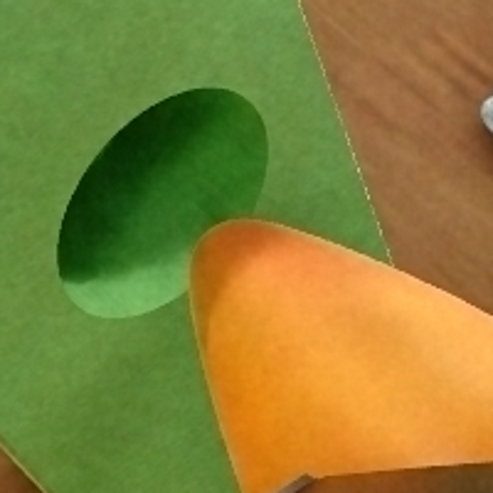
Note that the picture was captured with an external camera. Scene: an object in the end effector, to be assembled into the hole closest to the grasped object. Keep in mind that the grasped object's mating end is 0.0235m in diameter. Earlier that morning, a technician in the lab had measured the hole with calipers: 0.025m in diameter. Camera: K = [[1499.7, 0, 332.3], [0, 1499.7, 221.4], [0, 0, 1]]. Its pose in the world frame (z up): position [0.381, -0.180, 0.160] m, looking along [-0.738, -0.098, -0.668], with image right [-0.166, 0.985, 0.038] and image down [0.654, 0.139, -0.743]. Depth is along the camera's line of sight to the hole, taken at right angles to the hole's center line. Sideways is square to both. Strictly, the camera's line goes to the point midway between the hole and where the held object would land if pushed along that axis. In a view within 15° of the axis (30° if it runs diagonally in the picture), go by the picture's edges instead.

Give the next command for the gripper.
Swing the object's rear end 8 deg toward the top of the picture, pivoting on its leading end. Shift the object 3.1 mm nearer to the camera. Then slide it straight in.

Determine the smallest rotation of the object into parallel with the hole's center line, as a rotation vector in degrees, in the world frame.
[4, -3, 6]

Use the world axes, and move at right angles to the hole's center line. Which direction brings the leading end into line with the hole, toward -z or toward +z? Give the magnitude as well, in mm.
+z, 2.4 mm

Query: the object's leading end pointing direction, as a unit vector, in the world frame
[-0.69, -0.72, 0.10]

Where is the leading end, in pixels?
(211, 237)

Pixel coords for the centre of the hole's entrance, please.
(167, 206)

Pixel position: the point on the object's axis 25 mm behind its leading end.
(372, 419)

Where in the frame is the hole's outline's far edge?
(226, 253)

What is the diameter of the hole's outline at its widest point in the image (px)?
266 px

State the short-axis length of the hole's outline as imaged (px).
161 px

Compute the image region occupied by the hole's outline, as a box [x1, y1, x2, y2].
[58, 87, 268, 317]

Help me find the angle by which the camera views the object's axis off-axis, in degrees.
56 deg

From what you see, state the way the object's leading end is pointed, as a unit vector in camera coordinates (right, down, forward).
[-0.59, -0.62, 0.51]

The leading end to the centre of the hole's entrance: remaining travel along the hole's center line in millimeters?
4.0 mm

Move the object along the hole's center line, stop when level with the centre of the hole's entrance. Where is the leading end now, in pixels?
(184, 215)
